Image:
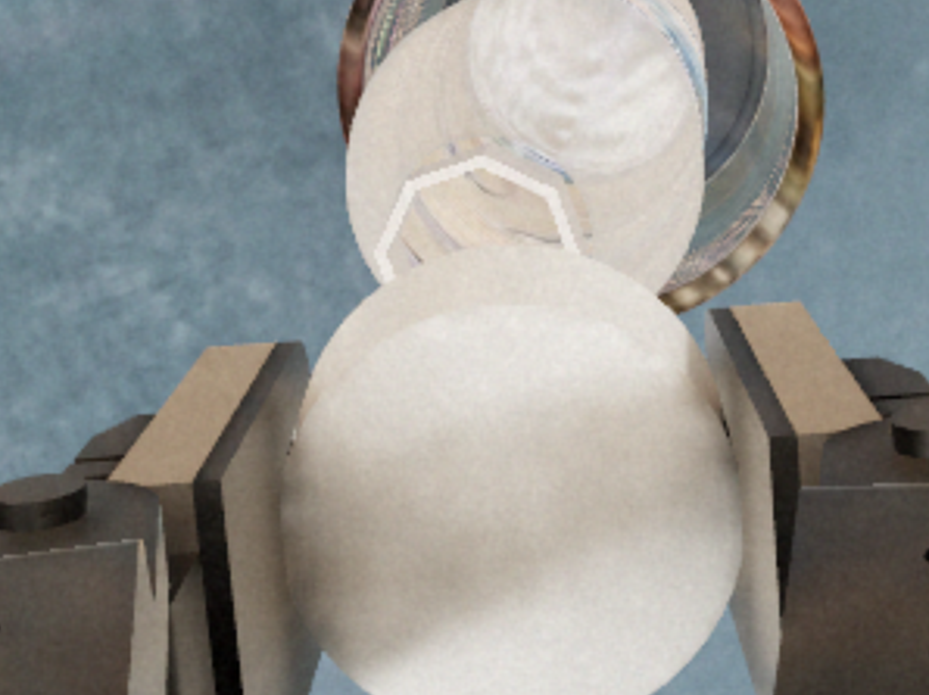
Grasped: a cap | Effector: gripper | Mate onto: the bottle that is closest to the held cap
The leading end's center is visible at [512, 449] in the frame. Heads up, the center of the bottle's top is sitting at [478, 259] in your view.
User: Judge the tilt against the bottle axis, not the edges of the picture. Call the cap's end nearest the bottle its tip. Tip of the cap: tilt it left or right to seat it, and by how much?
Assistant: Right by 5°
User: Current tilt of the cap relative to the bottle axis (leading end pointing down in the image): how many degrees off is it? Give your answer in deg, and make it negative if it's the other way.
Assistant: -5
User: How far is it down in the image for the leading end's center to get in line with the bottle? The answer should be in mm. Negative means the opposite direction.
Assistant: 6.1
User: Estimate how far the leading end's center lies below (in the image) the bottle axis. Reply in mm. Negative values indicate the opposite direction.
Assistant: -6.1
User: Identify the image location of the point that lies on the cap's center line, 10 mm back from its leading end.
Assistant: [512, 507]
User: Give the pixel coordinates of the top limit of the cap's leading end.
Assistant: [511, 244]
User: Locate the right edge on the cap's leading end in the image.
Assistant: [725, 446]
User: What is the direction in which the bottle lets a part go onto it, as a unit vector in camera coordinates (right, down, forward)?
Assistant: [0.07, -0.16, 0.99]
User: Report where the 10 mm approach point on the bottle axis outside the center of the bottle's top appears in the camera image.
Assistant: [468, 276]
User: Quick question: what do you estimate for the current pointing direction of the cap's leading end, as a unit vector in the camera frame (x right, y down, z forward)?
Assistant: [-0.02, -0.25, 0.97]
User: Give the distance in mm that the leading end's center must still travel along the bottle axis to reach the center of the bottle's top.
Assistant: Hard to tell from nearly end-on: roughly 84 to 109 mm. A look from the side would settle it.
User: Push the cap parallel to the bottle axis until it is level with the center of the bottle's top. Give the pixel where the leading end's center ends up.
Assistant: [588, 210]
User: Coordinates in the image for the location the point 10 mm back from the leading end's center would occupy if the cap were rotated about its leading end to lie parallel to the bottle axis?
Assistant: [498, 494]
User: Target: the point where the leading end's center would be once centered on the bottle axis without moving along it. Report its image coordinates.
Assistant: [331, 526]
